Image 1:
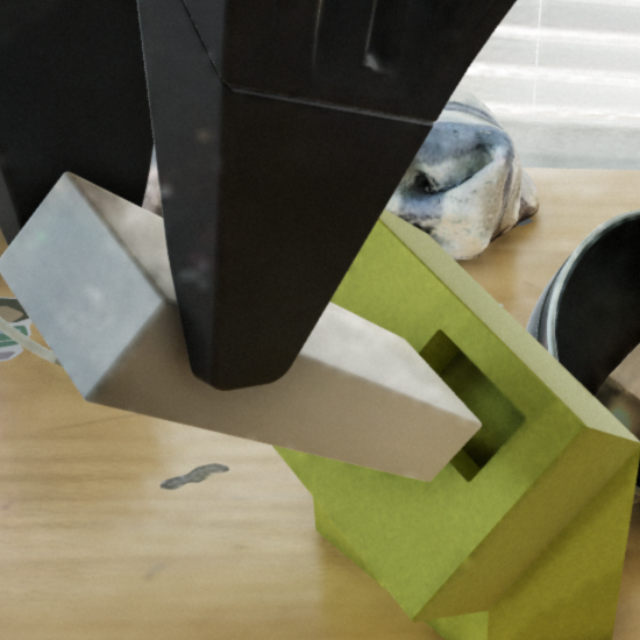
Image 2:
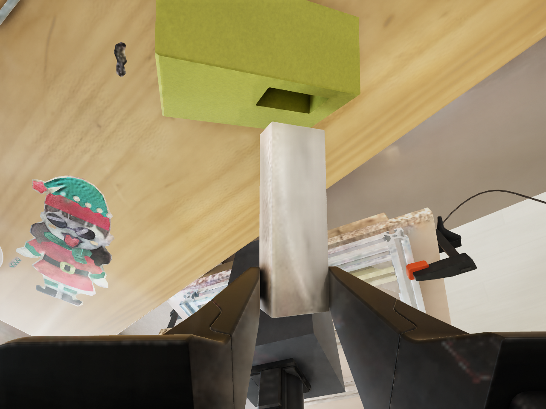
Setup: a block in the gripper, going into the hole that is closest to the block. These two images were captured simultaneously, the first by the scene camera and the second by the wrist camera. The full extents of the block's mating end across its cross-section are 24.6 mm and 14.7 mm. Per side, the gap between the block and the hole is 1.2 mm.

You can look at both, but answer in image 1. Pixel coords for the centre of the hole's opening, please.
(454, 404)
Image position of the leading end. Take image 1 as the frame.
(417, 409)
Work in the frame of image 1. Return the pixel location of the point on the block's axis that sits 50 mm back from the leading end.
(228, 339)
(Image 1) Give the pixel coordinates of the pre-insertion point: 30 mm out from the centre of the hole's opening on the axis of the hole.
(364, 380)
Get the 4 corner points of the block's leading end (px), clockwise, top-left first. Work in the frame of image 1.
(404, 337), (484, 425), (430, 484), (354, 394)
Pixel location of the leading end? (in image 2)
(291, 131)
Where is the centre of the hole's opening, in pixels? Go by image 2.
(291, 101)
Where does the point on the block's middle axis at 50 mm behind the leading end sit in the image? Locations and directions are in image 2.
(292, 248)
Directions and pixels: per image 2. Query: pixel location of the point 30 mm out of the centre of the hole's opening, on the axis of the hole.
(291, 171)
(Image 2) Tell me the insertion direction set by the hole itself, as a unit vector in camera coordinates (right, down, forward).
[0.00, -1.00, 0.05]
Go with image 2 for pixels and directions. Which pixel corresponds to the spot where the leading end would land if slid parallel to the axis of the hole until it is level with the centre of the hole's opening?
(291, 104)
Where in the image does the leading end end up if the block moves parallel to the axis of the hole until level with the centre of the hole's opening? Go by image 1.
(449, 417)
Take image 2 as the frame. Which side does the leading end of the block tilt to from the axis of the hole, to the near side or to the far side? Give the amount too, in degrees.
Far side, 3.6°
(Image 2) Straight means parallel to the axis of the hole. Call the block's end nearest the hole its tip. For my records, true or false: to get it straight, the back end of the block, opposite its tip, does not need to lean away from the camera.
False
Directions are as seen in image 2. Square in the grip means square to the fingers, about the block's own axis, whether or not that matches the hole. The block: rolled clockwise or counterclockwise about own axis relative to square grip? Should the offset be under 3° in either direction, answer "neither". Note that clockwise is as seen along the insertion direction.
Clockwise
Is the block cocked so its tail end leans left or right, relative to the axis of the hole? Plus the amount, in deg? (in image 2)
Right, 0.2°
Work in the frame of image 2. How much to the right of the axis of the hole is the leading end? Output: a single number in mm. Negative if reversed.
0
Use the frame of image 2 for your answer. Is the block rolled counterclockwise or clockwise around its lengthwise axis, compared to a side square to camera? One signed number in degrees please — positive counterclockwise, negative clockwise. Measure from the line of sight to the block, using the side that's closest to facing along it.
-25.1
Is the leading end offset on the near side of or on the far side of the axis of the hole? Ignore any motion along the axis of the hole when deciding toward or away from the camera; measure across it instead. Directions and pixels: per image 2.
Far side
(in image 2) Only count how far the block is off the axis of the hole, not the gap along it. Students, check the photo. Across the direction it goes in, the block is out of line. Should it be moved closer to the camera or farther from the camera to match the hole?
Closer
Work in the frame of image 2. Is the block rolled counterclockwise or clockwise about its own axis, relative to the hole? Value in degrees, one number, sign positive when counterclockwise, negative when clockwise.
-0.3
